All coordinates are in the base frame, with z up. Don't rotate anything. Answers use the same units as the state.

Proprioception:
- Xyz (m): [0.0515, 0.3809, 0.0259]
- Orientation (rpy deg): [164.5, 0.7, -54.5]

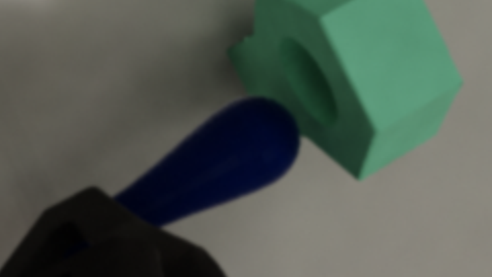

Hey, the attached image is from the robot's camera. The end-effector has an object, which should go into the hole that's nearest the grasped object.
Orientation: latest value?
[164.5, 0.7, -54.5]

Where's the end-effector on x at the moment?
0.0515 m
